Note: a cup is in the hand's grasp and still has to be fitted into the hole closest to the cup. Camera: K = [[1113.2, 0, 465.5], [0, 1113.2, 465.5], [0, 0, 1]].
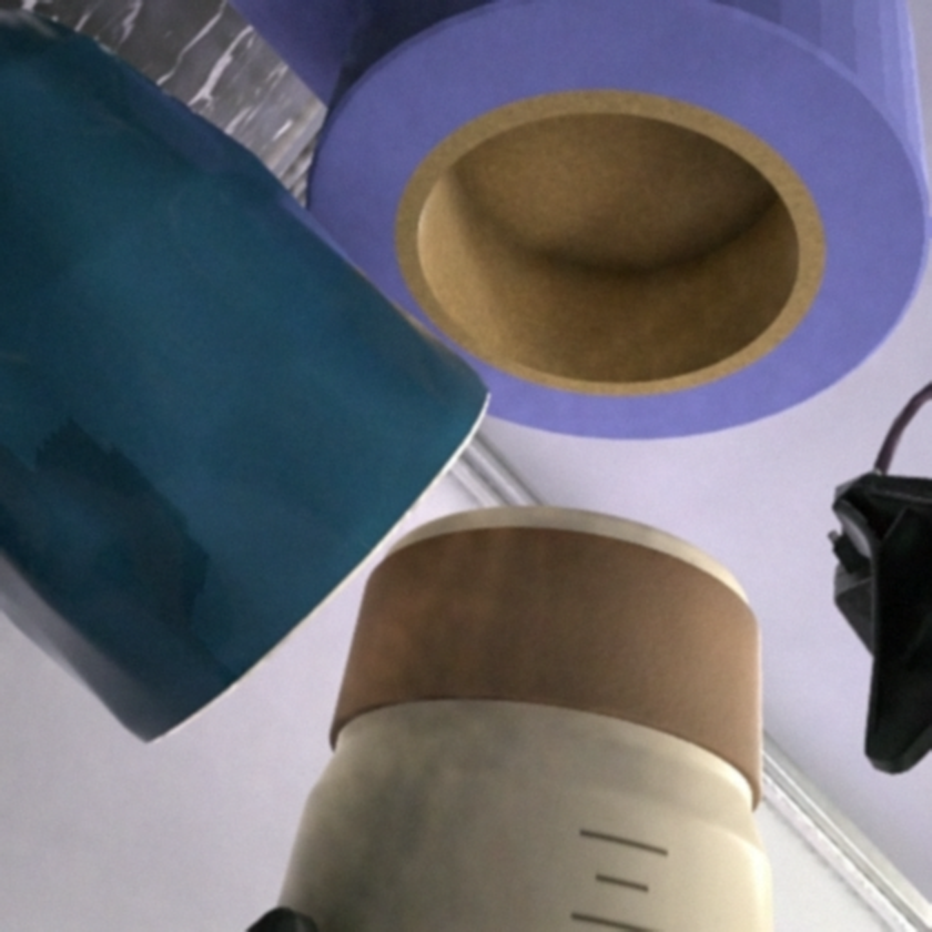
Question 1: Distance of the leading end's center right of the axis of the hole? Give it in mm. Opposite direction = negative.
0
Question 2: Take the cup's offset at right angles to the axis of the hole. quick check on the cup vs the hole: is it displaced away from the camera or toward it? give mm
away from the camera, 21 mm
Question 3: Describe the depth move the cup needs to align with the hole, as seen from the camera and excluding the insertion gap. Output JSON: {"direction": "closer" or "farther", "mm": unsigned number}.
{"direction": "closer", "mm": 21}
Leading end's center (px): (561, 595)
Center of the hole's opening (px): (603, 266)
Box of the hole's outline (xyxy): [418, 112, 797, 383]
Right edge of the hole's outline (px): (794, 286)
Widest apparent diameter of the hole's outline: 382 px
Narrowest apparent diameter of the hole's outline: 268 px
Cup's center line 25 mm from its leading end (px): (545, 732)
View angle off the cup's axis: 63.9 degrees
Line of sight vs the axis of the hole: 46.3 degrees
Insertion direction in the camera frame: [0.15, -0.83, 0.54]
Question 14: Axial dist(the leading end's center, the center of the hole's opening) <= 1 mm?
No
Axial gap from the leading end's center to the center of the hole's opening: 58 mm
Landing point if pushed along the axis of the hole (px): (592, 339)
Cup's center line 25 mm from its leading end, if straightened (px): (544, 731)
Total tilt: 0.8 degrees
